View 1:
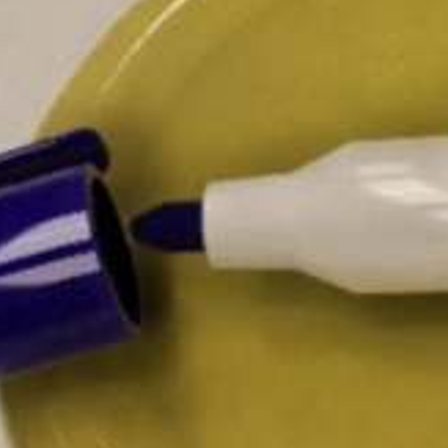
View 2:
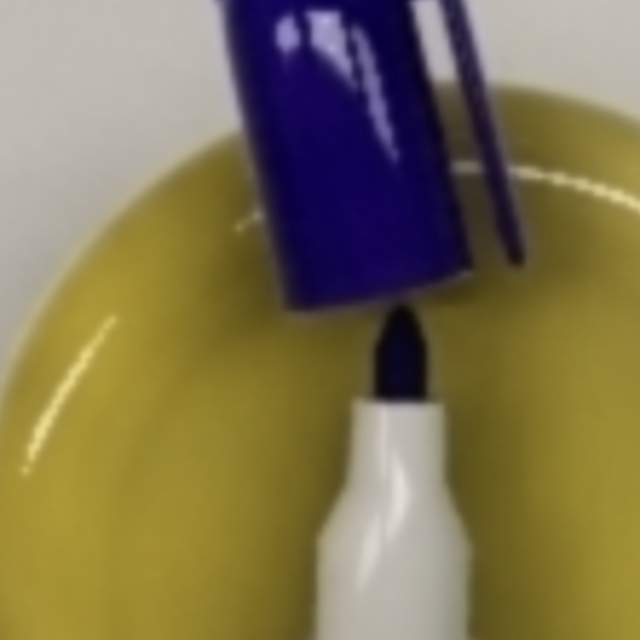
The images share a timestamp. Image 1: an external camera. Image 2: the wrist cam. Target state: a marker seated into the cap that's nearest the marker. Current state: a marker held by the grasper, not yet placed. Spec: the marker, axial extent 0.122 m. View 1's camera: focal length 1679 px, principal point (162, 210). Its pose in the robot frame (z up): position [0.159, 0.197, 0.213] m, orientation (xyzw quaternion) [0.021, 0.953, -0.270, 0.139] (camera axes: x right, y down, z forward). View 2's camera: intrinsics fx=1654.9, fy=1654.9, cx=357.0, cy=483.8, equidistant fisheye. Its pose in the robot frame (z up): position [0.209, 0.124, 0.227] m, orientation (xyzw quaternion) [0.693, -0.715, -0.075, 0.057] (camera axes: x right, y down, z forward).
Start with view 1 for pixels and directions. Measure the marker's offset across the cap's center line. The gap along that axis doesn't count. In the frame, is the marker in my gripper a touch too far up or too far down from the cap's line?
up
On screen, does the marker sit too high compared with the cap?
Yes
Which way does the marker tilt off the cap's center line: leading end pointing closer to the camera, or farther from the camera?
farther
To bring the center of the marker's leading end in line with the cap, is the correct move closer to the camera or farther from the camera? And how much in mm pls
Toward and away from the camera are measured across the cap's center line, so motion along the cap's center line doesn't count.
closer, 0.6 mm
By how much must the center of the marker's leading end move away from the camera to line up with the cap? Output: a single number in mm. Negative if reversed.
-0.6
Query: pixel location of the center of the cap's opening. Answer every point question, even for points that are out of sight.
(116, 251)
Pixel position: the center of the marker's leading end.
(128, 229)
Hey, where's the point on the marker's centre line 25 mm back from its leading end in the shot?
(420, 214)
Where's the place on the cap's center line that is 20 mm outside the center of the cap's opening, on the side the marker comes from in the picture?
(341, 186)
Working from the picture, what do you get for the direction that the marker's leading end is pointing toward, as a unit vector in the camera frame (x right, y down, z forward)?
[-0.96, 0.05, 0.27]
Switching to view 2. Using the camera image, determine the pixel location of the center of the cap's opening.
(379, 291)
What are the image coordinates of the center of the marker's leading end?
(402, 304)
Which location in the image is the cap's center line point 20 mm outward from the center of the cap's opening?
(433, 530)
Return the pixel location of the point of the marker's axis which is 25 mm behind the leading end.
(392, 607)
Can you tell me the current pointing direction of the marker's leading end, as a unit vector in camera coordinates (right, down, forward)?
[0.03, -0.98, -0.21]
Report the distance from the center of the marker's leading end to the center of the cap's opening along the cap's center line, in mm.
1.4 mm
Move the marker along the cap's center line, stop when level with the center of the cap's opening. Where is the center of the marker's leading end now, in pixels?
(398, 287)
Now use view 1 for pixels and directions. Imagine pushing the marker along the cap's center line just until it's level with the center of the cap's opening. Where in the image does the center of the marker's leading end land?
(112, 234)
